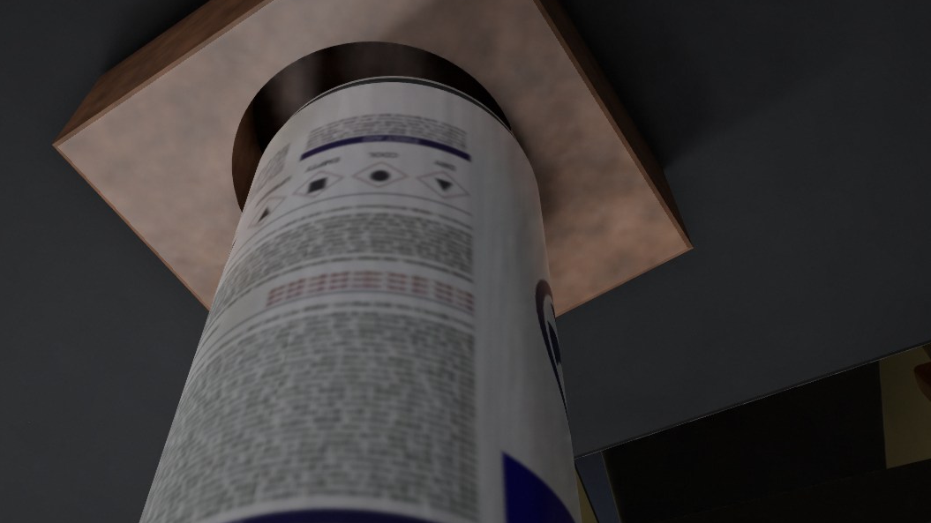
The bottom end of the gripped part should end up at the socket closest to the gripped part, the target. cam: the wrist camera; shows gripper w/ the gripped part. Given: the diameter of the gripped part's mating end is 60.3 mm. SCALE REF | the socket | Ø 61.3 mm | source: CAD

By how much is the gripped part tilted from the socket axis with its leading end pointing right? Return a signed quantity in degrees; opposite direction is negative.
+0.7
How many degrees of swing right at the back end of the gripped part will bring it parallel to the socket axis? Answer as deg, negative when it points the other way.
+0.7
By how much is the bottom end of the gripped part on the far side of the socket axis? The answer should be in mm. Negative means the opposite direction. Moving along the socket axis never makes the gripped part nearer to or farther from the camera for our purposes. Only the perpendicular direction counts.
+4.1
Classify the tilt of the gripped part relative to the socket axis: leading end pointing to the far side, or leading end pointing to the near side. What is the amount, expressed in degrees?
1.4° to the near side
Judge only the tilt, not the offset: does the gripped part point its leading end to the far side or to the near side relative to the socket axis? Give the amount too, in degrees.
1.4° to the near side
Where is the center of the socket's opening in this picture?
(375, 178)
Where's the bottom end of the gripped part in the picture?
(396, 200)
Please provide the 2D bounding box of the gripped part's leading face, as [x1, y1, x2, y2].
[261, 74, 533, 308]
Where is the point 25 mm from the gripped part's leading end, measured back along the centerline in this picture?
(390, 266)
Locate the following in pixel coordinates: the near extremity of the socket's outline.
(387, 42)
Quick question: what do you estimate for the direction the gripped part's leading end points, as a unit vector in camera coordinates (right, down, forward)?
[0.03, -0.55, 0.84]
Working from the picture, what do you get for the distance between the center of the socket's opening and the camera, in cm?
21.8 cm
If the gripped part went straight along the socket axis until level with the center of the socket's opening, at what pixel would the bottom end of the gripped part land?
(397, 197)
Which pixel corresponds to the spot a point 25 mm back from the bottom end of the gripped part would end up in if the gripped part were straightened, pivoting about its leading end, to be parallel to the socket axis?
(392, 264)
